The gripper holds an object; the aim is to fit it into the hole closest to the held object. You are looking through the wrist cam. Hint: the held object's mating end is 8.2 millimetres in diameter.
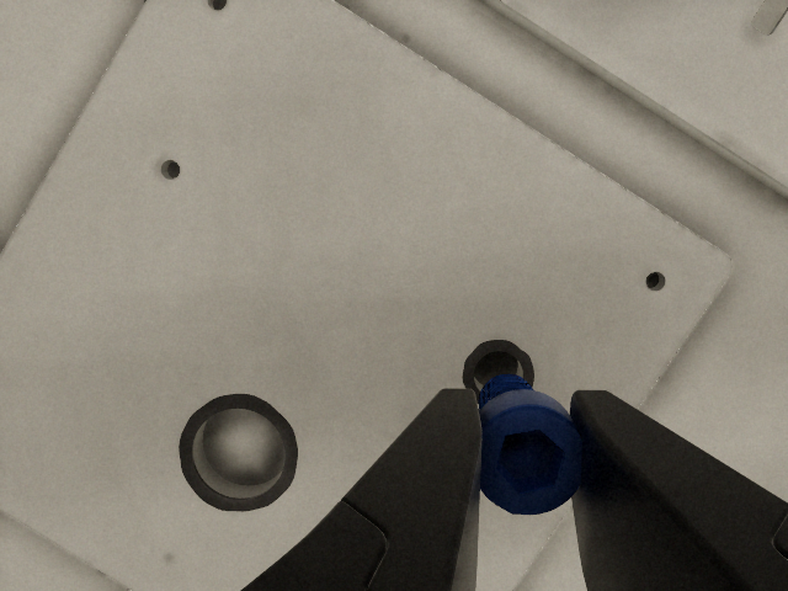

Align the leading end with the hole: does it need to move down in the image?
yes
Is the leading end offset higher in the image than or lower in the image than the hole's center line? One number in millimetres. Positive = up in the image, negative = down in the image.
3.3
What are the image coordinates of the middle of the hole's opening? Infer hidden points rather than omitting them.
[498, 375]
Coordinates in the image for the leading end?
[506, 400]
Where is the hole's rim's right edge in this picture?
[523, 375]
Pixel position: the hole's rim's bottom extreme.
[498, 399]
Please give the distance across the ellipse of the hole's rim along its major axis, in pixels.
50 px
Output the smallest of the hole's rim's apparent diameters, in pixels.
48 px
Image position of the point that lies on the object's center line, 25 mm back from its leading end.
[525, 451]
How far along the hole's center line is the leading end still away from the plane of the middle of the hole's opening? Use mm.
Hard to tell from nearly end-on: roughly 31 to 48 mm. A side view would settle it.
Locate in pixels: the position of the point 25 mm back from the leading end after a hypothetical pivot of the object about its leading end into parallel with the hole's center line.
[525, 451]
